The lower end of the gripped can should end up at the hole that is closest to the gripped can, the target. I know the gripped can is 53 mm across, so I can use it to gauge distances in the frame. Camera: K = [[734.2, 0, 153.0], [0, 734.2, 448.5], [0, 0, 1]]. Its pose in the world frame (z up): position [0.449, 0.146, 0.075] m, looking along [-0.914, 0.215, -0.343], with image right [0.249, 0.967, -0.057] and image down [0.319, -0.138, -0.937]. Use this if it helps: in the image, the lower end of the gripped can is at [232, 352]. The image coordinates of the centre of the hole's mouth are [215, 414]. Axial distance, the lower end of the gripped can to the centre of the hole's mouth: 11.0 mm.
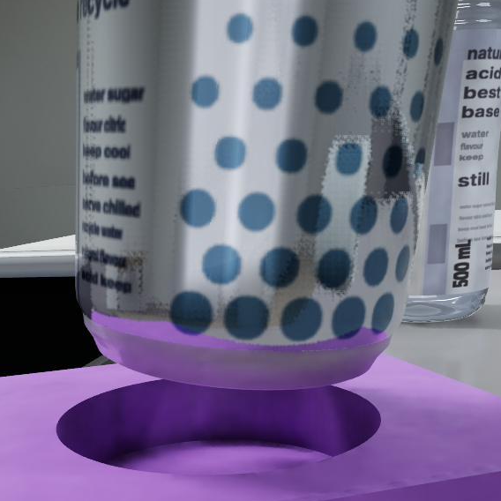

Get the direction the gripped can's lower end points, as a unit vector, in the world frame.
[-0.05, -0.09, -0.99]

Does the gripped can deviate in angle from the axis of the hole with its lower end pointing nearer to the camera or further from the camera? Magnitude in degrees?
further, 1°

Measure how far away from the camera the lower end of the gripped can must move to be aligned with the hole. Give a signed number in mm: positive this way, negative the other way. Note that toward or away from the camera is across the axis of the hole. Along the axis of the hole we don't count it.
0.1

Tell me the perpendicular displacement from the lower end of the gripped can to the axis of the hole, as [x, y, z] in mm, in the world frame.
[-1.2, -2.9, 0.0]

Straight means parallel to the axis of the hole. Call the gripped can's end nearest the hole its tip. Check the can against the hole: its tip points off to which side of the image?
Left

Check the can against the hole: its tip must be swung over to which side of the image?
Right

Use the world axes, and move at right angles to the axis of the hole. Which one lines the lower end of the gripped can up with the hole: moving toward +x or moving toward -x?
-x

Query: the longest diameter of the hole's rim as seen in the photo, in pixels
325 px

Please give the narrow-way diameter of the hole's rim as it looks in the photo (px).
100 px

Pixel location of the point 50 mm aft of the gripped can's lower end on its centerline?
[261, 13]

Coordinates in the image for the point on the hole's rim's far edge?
[215, 374]

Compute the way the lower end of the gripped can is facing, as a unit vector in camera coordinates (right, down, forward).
[-0.05, 0.93, 0.37]

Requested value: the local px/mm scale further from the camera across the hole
1.7

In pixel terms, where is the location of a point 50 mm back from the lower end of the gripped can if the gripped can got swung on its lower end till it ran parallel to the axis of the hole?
[224, 15]

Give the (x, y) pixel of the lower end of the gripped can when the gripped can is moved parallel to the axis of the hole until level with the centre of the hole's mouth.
[233, 414]
